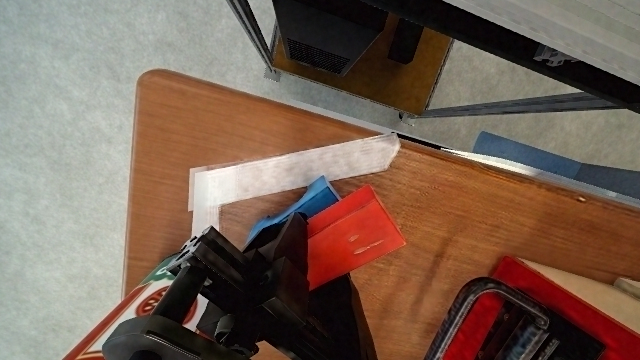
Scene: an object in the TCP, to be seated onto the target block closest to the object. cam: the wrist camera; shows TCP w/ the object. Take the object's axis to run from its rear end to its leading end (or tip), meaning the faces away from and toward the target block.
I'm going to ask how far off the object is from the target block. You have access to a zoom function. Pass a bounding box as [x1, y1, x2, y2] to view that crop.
[190, 50, 500, 360]
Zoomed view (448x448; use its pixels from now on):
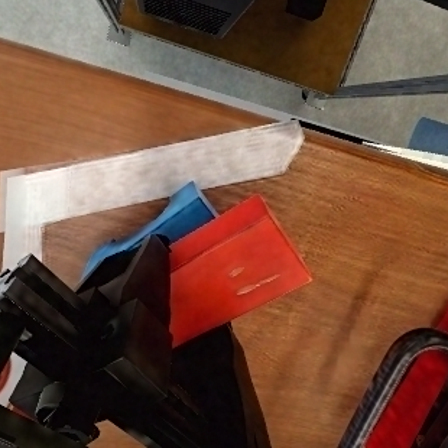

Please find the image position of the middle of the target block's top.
[159, 268]

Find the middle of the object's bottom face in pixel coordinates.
[172, 283]

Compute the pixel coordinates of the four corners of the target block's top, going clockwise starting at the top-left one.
[75, 285], [199, 195], [242, 251], [124, 334]

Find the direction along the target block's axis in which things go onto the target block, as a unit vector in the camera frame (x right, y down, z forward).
[-0.08, -0.25, 0.96]

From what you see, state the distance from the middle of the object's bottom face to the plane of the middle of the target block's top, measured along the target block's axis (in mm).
10

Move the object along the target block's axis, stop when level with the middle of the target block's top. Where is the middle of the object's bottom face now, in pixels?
[171, 269]

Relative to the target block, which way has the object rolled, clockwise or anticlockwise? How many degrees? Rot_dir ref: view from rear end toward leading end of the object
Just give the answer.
1° clockwise

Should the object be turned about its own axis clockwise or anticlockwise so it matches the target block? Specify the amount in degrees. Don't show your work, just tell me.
1° anticlockwise

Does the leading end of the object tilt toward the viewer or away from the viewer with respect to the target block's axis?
Toward

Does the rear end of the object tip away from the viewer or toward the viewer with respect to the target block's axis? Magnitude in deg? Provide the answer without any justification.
10° away

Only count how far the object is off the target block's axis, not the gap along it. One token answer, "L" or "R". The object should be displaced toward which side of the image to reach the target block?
L

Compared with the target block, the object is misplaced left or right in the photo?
Right

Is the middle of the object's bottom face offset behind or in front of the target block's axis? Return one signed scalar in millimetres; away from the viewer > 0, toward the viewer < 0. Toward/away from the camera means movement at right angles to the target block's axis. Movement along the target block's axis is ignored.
1
